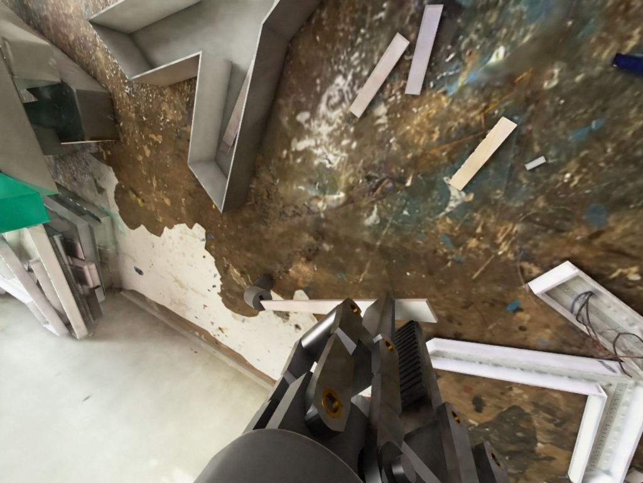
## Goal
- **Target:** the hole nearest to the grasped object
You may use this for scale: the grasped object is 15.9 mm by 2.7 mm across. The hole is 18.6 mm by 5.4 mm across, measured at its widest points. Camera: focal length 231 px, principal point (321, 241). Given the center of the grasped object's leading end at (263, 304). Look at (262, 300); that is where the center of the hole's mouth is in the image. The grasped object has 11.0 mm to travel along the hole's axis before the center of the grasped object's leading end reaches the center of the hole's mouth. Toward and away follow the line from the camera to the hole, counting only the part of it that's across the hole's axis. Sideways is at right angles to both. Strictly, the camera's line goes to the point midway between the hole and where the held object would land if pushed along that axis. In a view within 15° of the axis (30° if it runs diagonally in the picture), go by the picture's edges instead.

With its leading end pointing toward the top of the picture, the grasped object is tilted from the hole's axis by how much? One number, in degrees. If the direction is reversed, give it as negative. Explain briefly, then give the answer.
Leading end at (263, 304)
50 mm back along its center line: (277, 305)
If it were straight, that would be at (276, 312)
The difference has a component of 6.9 px toward the top of the picture
At about 0.79 px/mm, that's 6.9 / 0.79 = 8.7 mm
Its back end leans asin(8.7 / 50) = 10° that way, so its leading end points toward the bottom of the picture
Final answer: -10

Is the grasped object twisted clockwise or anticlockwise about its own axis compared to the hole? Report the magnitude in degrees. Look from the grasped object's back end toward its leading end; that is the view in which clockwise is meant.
Anticlockwise, 4°
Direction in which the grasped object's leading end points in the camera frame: [-0.58, 0.20, 0.79]
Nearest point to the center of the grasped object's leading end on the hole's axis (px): (265, 302)
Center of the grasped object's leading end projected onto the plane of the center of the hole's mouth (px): (261, 303)
